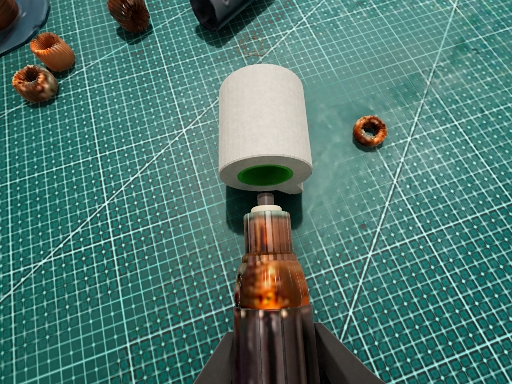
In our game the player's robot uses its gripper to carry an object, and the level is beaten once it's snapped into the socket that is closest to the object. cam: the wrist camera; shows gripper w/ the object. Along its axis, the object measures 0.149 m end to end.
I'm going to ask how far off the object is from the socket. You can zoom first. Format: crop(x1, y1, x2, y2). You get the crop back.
crop(130, 124, 390, 384)
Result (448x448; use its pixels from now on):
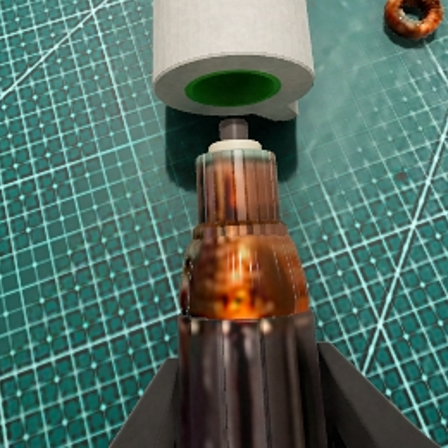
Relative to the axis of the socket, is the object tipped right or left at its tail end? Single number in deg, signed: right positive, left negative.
0.3
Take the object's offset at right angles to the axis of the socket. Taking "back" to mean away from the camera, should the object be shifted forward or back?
forward
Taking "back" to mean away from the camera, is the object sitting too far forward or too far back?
too far back
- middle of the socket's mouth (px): [233, 90]
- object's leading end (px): [233, 121]
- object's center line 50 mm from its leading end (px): [246, 344]
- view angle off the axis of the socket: 68.1°
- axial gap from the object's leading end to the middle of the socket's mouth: 7.2 mm
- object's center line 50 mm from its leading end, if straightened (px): [245, 345]
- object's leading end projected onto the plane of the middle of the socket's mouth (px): [231, 94]
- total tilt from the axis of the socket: 1.7°
